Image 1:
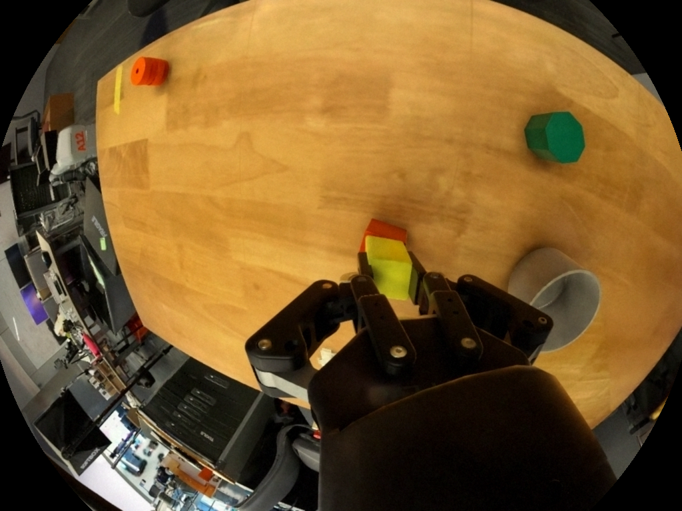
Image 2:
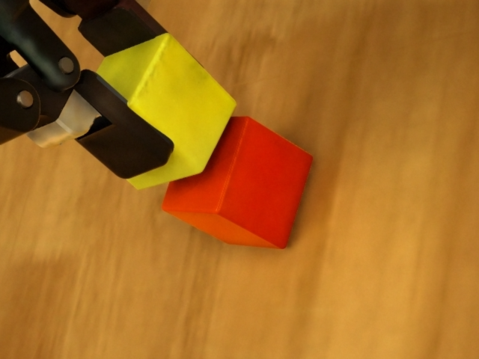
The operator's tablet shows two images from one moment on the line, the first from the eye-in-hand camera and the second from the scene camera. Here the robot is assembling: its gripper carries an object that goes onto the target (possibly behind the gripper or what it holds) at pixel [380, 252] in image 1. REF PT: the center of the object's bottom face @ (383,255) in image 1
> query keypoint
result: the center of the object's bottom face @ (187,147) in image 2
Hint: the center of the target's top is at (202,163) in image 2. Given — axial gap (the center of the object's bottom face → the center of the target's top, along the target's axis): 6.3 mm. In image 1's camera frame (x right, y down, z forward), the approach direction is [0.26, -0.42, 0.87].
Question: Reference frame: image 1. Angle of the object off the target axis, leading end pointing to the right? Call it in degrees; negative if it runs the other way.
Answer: -14
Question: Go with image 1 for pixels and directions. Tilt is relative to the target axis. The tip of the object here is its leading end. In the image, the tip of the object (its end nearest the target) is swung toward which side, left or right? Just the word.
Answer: left
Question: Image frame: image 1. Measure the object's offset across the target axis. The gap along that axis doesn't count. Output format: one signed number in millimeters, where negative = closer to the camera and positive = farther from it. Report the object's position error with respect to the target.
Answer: -2
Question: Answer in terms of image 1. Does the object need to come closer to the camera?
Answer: No.
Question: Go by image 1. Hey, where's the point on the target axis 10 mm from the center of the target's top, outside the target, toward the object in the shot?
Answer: (378,258)
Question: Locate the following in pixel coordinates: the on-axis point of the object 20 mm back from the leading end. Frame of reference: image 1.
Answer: (387,269)
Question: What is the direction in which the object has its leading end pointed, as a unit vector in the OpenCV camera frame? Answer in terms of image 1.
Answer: [0.02, -0.47, 0.88]
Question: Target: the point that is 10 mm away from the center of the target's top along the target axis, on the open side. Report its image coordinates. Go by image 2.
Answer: (180,150)
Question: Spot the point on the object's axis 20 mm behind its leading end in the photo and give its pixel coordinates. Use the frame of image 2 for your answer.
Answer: (146,107)
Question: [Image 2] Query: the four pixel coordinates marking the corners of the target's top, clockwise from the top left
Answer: (189,116), (249,115), (217,214), (158,209)
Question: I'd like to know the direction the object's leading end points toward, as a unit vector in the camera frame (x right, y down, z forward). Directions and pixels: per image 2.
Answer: [0.60, 0.59, 0.54]
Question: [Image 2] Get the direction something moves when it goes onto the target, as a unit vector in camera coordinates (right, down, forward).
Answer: [0.67, 0.38, 0.64]
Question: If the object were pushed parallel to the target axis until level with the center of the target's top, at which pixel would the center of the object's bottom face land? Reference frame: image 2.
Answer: (201,154)
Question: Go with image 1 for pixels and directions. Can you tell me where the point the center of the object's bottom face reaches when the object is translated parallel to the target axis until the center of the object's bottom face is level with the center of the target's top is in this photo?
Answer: (384,251)
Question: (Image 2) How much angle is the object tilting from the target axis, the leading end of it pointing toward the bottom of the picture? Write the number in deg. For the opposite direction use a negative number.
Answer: 13
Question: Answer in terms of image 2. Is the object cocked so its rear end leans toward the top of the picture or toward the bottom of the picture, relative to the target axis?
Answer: up
